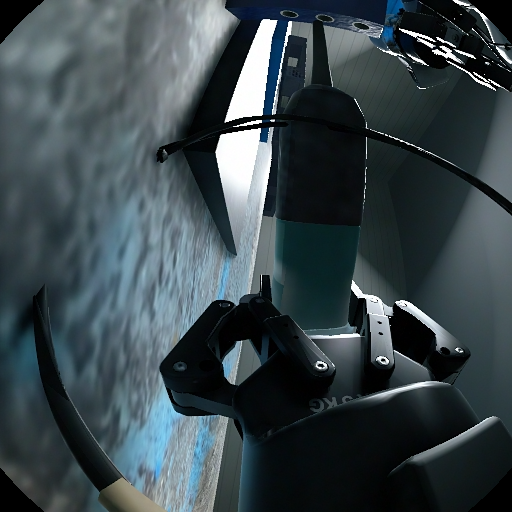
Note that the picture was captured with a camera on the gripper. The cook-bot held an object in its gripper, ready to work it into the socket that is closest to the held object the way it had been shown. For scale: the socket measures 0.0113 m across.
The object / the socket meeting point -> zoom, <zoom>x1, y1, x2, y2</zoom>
<zoom>270, 0, 370, 100</zoom>
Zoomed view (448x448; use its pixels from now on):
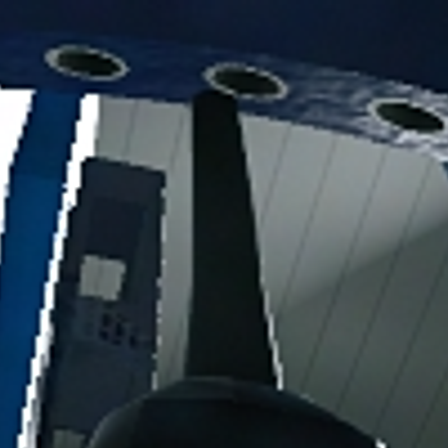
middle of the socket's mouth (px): (246, 82)
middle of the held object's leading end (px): (214, 103)
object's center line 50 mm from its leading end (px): (230, 338)
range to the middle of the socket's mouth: 19.6 cm
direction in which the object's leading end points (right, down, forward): [0.03, -0.96, -0.27]
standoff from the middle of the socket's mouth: 5.6 mm
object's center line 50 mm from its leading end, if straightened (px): (163, 363)
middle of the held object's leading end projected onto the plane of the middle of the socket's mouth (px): (219, 76)
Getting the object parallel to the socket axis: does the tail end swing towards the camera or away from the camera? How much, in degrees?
away, 19.6°
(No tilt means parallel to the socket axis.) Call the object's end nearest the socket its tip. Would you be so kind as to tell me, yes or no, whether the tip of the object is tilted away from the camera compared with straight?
Yes
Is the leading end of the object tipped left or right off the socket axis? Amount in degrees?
left, 10.2°
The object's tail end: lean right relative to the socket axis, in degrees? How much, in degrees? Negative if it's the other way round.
10.2
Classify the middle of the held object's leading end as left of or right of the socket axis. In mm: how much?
left, 4.3 mm
